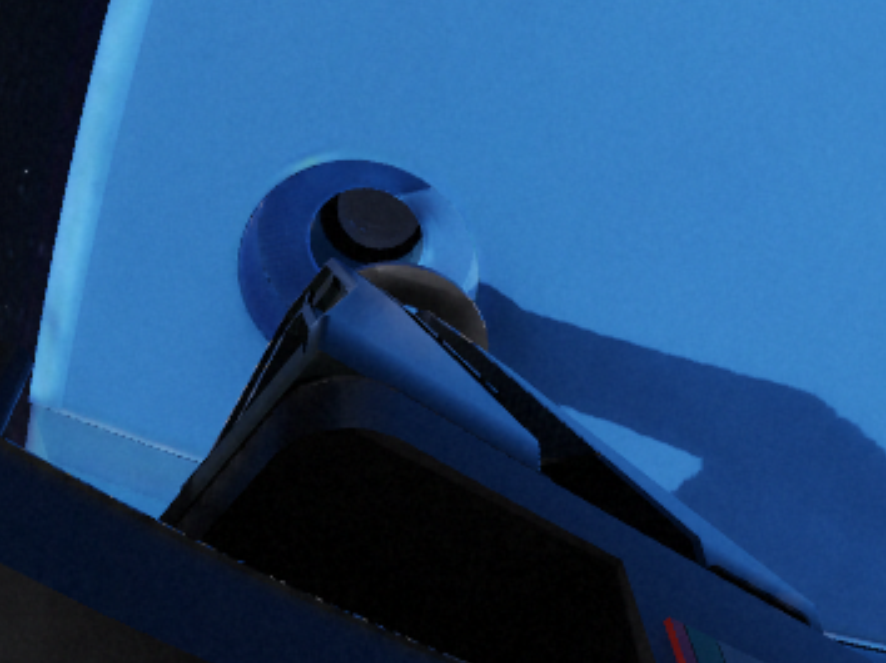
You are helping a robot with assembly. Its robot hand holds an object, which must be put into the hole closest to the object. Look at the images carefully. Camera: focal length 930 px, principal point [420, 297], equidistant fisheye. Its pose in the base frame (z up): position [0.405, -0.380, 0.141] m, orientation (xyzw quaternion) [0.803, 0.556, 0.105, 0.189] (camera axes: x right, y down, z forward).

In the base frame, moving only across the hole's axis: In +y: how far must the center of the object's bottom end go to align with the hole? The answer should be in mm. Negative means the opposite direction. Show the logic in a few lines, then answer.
Move right ≈ -8.2 mm, along [0.53, 0.85, 0.00]
Move away from the camera ≈ -6.8 mm, along [0.85, -0.53, 0.00]
y: -8.2 × 0.85 + -6.8 × -0.53 = -3.4 mm
So: -3.4
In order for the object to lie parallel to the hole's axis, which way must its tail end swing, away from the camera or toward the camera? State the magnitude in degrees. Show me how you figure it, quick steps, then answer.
If it were straight, the object would be seen about 28° from end-on
It's seen about 26° from end-on
Its tail end leans 28 - 26 = 2° toward the camera, so its leading end points away from the camera
So: Away, 2°
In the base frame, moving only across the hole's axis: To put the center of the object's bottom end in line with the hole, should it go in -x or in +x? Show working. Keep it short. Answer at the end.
Move right ≈ -8.2 mm, along [0.53, 0.85, 0.00]
Move away from the camera ≈ -6.8 mm, along [0.85, -0.53, 0.00]
x: -8.2 × 0.53 + -6.8 × 0.85 = -10.1 mm
So: -x
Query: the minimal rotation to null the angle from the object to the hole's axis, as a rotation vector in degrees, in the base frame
[4, 1, 0]
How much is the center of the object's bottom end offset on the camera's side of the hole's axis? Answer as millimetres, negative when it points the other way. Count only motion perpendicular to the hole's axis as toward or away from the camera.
-6.8
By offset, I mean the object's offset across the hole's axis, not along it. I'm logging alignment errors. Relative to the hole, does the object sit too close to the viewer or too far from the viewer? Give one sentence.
It sits too far from the viewer.
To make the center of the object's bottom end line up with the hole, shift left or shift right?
Left
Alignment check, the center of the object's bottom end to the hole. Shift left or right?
Left
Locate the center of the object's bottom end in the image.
[394, 348]
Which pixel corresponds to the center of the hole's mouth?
[356, 276]
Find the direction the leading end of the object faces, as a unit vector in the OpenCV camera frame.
[-0.01, -0.38, 0.92]
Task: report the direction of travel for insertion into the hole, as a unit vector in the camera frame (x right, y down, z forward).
[0.04, -0.42, 0.91]
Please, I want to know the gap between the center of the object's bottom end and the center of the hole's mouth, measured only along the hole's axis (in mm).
9.5 mm
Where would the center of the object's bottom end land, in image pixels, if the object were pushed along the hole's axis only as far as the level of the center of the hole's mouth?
[397, 322]
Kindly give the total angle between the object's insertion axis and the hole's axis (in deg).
4°
